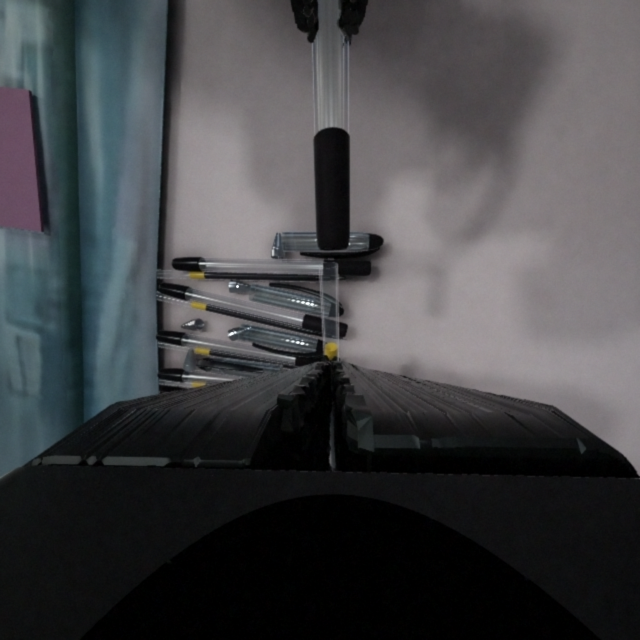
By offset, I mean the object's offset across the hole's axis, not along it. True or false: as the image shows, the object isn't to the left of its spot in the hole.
False

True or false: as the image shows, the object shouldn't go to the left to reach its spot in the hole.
True

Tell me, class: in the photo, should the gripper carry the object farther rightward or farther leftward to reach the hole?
It should carry it farther rightward.

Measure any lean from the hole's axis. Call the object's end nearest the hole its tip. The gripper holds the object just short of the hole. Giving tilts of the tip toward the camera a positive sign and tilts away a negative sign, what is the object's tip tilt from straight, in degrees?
+20°

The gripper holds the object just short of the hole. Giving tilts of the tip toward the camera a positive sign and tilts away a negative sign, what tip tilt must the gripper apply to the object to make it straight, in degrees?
-20°

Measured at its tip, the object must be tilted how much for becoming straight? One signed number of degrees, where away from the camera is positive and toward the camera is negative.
+20°
